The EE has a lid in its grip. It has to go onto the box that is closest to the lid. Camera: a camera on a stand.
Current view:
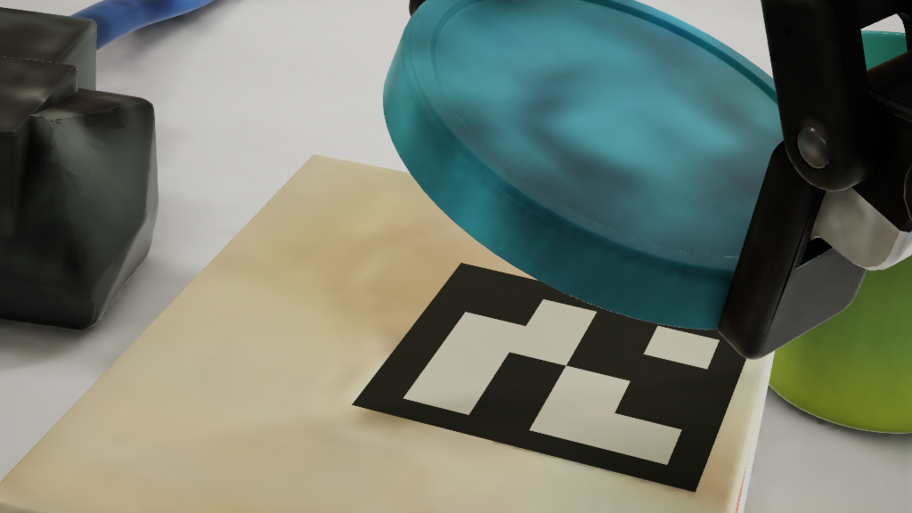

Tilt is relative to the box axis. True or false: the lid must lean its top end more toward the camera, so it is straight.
False
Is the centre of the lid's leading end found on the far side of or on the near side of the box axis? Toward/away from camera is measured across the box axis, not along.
Near side
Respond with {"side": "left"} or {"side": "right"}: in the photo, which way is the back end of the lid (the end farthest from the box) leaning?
{"side": "right"}
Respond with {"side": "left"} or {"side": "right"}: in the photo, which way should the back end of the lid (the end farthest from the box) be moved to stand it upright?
{"side": "left"}
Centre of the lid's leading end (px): [609, 164]
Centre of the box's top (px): [455, 350]
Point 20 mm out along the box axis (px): [466, 241]
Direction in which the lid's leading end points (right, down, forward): [-0.34, 0.75, 0.58]
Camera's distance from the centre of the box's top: 28.8 cm
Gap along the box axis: 38 mm
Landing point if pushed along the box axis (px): [579, 383]
